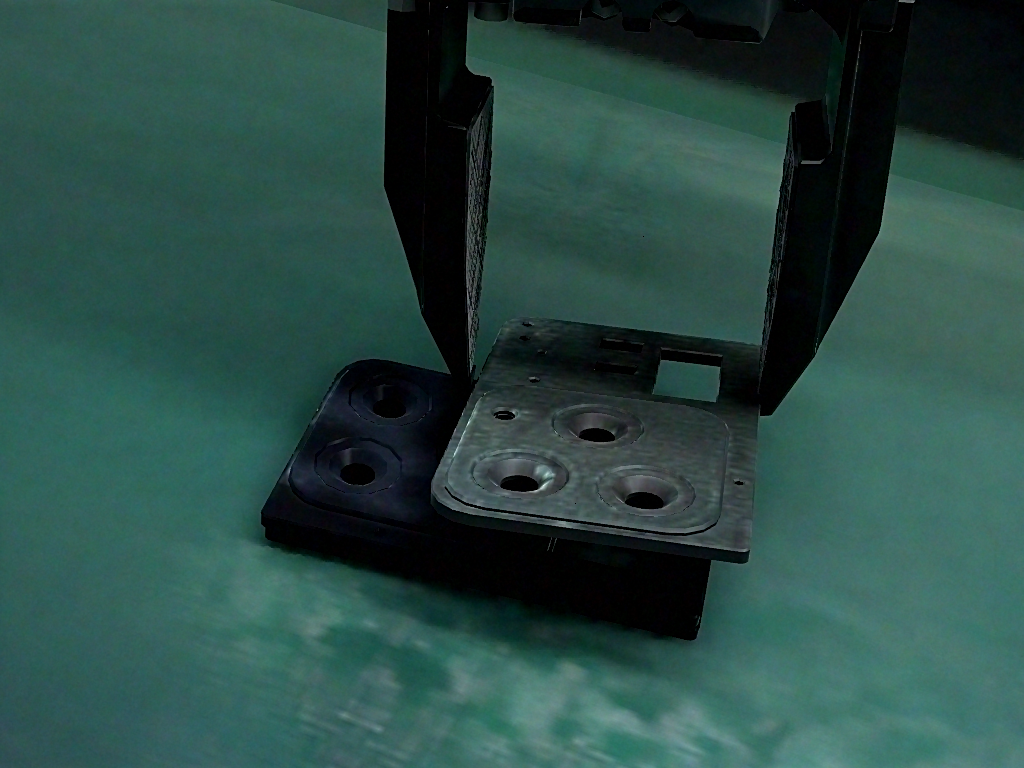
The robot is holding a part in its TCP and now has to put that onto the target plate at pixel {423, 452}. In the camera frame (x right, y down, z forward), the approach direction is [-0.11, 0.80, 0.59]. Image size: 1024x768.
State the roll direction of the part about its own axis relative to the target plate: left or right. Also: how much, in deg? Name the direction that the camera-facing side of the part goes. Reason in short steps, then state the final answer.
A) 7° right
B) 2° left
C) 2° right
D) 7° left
Across its bottom, its midline runs from [468, 409] to [757, 447]
Matched to the target plate, that would run from [469, 407] to [756, 449]
So it's rolled about 2° right
=> C
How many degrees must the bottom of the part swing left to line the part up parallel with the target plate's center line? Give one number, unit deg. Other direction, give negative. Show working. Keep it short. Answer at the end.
Bottom at [610, 428]
10 mm back along its center line: [615, 376]
If it were straight, that would be at [619, 381]
The difference has a component of 4.2 px left
At about 5.9 px/mm, that's 4.2 / 5.9 = 0.7 mm
Its top leans asin(0.7 / 10) = 4° that way, so its bottom points right
=> 4
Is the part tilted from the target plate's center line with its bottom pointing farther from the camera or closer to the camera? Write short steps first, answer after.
If it were straight, the part would be seen about 53° from end-on
It's seen about 62° from end-on
Its top leans 62 - 53 = 9° farther from the camera, so its bottom points closer to the camera
=> Closer
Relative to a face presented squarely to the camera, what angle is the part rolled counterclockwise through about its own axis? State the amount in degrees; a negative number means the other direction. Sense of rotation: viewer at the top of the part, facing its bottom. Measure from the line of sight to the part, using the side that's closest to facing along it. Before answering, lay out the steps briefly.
Across its bottom, its midline runs from [468, 409] to [757, 447]
Square to the camera, that would run from [466, 414] to [757, 441]
So it's rolled about 4° clockwise
=> -4
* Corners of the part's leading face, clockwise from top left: [506, 324], [763, 355], [748, 565], [419, 518]
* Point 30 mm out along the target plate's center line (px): [437, 312]
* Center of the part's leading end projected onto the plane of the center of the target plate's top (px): [601, 477]
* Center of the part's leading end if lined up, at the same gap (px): [428, 402]
